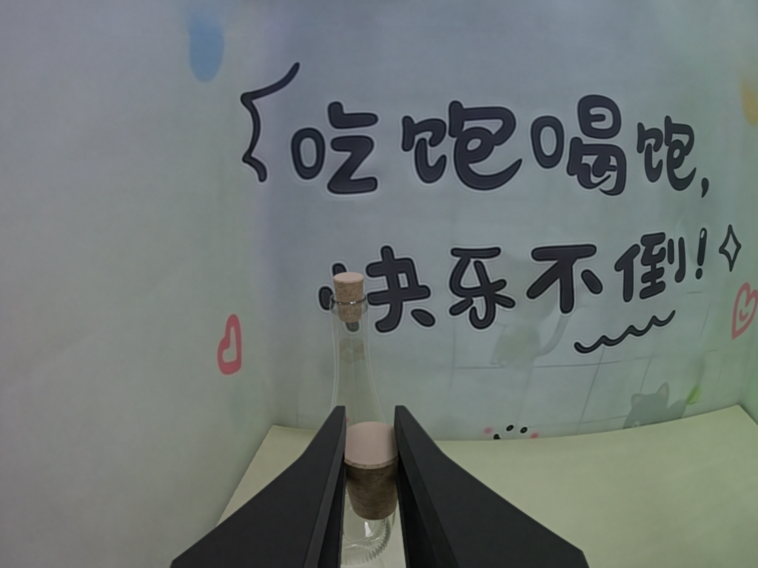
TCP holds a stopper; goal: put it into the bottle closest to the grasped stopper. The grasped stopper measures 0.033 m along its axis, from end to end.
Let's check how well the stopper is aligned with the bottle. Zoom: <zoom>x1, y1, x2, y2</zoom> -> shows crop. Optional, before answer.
<zoom>300, 398, 470, 568</zoom>
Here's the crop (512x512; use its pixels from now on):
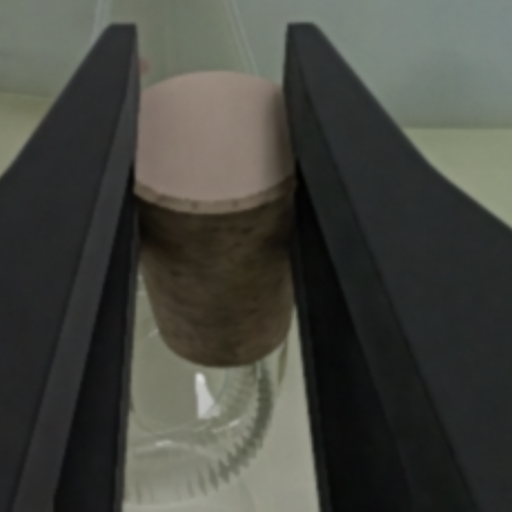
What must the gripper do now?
Swing the stopper's tail end 4° closer to the camera, pivoting on its leading end. Shift the stopper 10.4 mm left and 3.8 mm closer to the camera. Then guide it straight in.
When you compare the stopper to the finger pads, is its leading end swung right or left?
Right
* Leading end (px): (224,320)
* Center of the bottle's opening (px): (142,357)
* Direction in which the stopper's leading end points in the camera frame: [0.03, 0.96, 0.26]
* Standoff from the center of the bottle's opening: 1.4 mm
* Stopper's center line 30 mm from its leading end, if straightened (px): (217,169)
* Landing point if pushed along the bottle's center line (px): (224,326)
